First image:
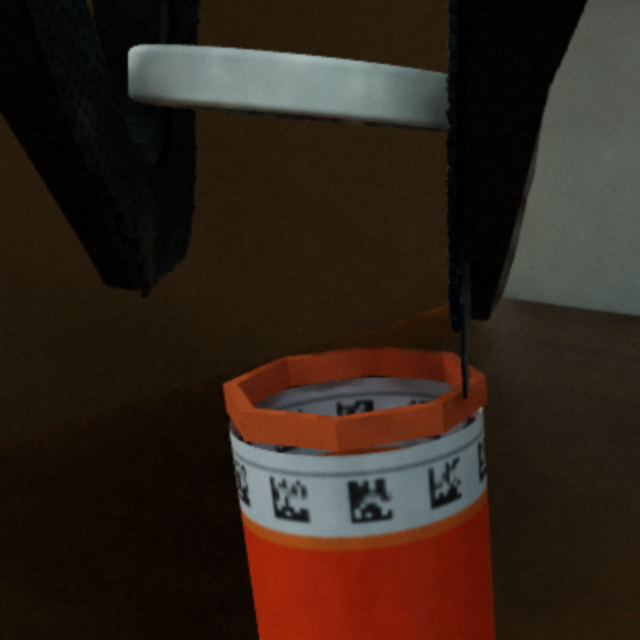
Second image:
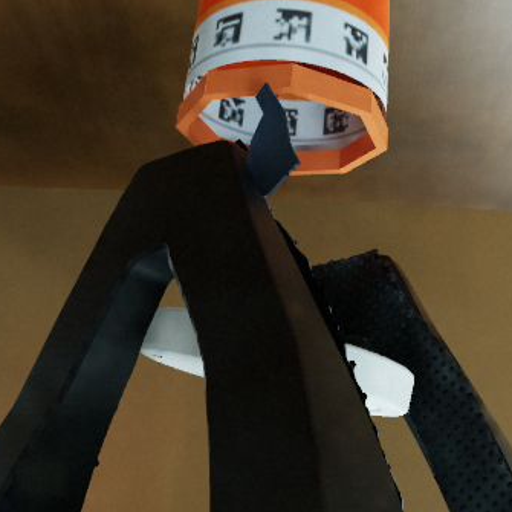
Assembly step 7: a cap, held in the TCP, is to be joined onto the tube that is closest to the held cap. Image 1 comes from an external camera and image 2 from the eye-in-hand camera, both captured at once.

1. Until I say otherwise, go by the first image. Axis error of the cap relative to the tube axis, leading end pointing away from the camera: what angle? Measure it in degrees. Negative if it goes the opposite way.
-5
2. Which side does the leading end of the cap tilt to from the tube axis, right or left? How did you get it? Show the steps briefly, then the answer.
Leading end at (311,118)
10 mm back along its center line: (313,13)
If it were straight, that would be at (300,12)
The difference has a component of 12.6 px right
At about 10.46 px/mm, that's 12.6 / 10.46 = 1.2 mm
Its rear end leans asin(1.2 / 10) = 7° that way, so its leading end points left
So: Left
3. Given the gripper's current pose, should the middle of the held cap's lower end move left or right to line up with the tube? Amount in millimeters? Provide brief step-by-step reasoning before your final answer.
Leading end at (311,118), tube at (355,379)
Gap along the axis ≈ 28.0 mm
Pushed straight on, it lands at (339,384)
Its miss has a component of 16.6 px left
Scale that way ≈ 9.3 px/mm
Offset = 16.6 / 9.3 = 1.8 mm
So: Right, 1.8 mm
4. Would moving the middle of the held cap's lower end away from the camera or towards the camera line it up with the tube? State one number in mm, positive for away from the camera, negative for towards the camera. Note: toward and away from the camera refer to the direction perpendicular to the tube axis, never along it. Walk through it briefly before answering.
The first image: leading end at (311,118), tube at (355,379)
The second image: leading end at (279,347), tube at (281,137)
Let g be the gap along the axis, d the offset away from the first image's camera, and s the offset to the right in the first image
s ≈ -1.8 mm
In the first image it looks 26.6 mm out along the axis: 0.96 g + 0.28 d = 26.6
In the second image it looks 2.2 mm across the axis (right is positive): -0.6 d - 0.8 s = 2.2
Solving: g = 28.1 mm, d = -1.3 mm
So: 1.3
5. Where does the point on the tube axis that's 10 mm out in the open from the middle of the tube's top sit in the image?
(346,290)
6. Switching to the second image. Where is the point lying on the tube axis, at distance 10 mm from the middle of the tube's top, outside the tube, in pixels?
(275,207)
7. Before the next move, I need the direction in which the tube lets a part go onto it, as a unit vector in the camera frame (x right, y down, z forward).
[0.08, -0.97, 0.24]
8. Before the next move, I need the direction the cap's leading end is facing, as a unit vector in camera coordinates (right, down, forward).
[0.23, -0.94, 0.25]
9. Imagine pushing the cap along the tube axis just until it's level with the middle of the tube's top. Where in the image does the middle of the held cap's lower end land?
(297,139)
